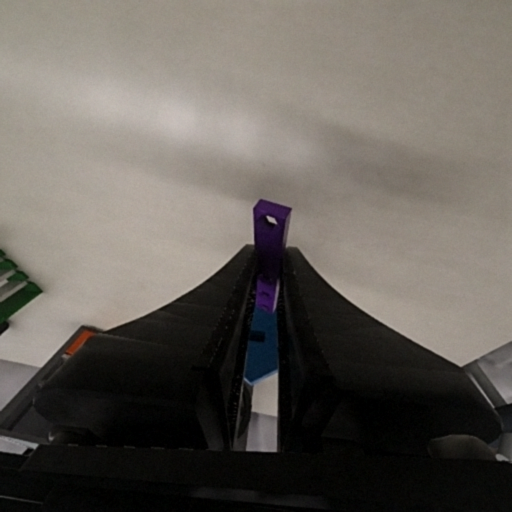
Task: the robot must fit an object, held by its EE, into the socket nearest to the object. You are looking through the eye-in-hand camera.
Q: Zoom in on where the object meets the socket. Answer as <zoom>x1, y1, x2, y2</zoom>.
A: <zoom>200, 260, 310, 370</zoom>
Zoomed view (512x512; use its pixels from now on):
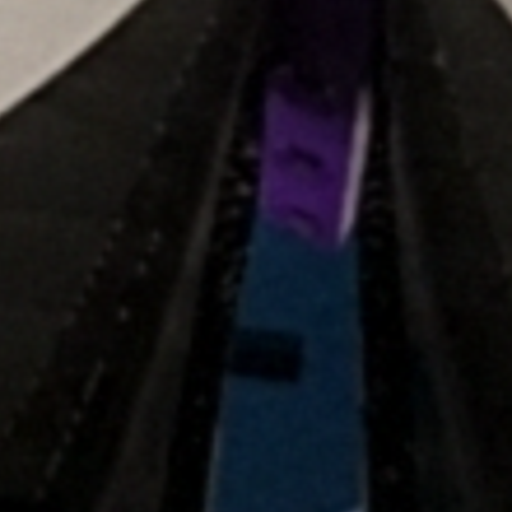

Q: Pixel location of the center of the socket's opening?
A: (259, 353)

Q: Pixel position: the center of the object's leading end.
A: (308, 219)

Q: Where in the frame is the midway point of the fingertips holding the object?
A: (320, 29)

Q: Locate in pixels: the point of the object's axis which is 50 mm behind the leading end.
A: (319, 28)

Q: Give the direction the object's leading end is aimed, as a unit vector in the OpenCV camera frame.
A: [0.02, 0.60, 0.80]

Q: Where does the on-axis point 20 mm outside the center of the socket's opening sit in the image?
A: (255, 313)

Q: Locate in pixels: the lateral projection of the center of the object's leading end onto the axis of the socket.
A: (251, 280)

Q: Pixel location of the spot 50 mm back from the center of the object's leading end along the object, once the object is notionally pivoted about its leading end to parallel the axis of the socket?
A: (311, 17)

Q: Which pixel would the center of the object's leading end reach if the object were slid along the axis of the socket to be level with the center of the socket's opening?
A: (306, 299)

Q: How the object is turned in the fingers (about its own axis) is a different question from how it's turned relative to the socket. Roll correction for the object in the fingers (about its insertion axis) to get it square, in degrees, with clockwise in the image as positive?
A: -22°

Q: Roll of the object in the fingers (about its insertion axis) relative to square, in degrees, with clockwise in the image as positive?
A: 22°

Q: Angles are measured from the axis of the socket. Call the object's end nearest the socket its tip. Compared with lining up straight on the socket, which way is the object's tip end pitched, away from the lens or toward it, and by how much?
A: Away from the lens, 2°

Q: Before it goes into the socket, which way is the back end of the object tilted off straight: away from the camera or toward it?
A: The back end is tilted 2° toward the camera.

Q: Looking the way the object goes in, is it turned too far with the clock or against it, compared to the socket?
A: With it

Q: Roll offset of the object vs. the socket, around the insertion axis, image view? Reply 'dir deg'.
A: cw 20

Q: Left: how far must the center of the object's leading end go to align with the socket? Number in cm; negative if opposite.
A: 0.86

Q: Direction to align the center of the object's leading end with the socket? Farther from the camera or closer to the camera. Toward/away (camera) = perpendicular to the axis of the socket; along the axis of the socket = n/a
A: Closer

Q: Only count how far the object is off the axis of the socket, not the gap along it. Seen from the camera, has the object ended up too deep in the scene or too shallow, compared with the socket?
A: Too deep

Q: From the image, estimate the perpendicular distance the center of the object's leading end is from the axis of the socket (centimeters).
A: 1.23 cm
